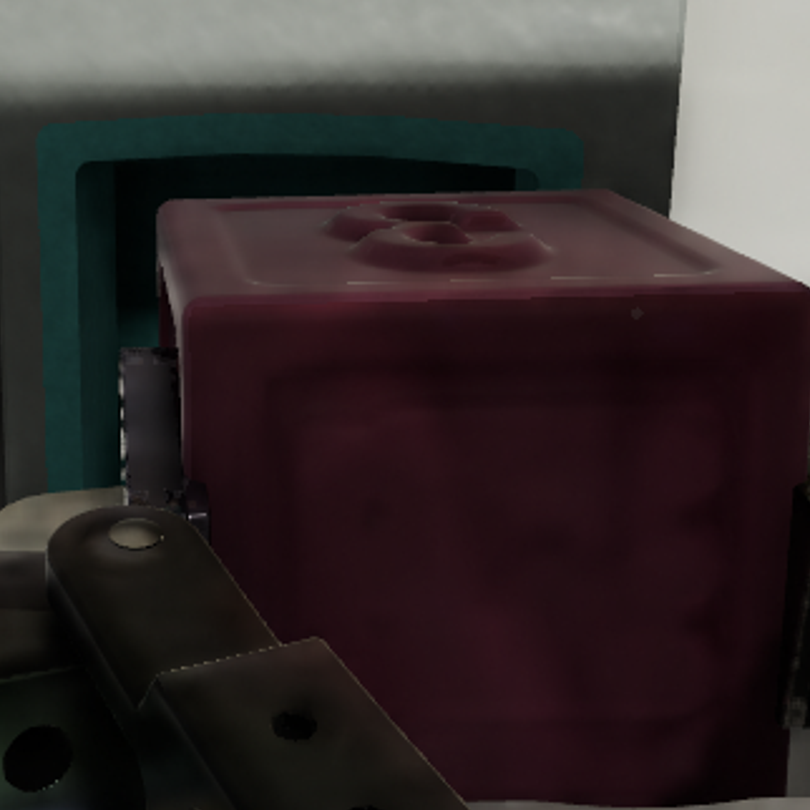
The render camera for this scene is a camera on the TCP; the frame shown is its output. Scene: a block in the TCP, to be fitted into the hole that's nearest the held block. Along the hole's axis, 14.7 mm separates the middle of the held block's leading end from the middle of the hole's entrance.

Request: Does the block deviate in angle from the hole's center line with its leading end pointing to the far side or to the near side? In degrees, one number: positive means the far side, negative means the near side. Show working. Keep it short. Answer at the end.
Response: Leading end at (382, 413)
50 mm back along its center line: (486, 580)
If it were straight, that would be at (386, 621)
The difference has a component of 45.3 px to the near side
At about 10.27 px/mm, that's 45.3 / 10.27 = 4.4 mm
Its back end leans asin(4.4 / 50) = 5° that way, so its leading end points to the far side
Answer: 5
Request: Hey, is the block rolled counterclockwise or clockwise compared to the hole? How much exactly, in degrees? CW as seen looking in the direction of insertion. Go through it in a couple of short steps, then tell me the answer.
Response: Across its leading end, its midline runs from (159, 418) to (606, 407)
Matched to the hole, that would run from (159, 416) to (605, 410)
So it's rolled about 1° counterclockwise
Answer: Counterclockwise, 1°
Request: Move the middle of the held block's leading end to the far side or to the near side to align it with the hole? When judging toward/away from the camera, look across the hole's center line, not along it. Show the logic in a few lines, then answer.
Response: Leading end at (382, 413), hole at (298, 378)
Gap along the axis ≈ 14.7 mm
Pushed straight in, it lands at (382, 370)
Its miss has a component of 13.3 px to the near side
Scale that way ≈ 7.37 px/mm
Offset = 13.3 / 7.37 = 1.8 mm
Answer: Far side
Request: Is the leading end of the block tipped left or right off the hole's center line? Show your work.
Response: Leading end at (382, 413)
50 mm back along its center line: (486, 580)
If it were straight, that would be at (386, 621)
The difference has a component of 97.9 px right
At about 11.66 px/mm, that's 97.9 / 11.66 = 8.4 mm
Its back end leans asin(8.4 / 50) = 10° that way, so its leading end points left
Answer: Left
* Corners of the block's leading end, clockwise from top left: (156, 198), (614, 186), (597, 617), (163, 627)
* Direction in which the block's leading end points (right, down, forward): [0.00, -0.19, 0.98]
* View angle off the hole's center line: 20°
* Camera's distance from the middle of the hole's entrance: 20.6 cm
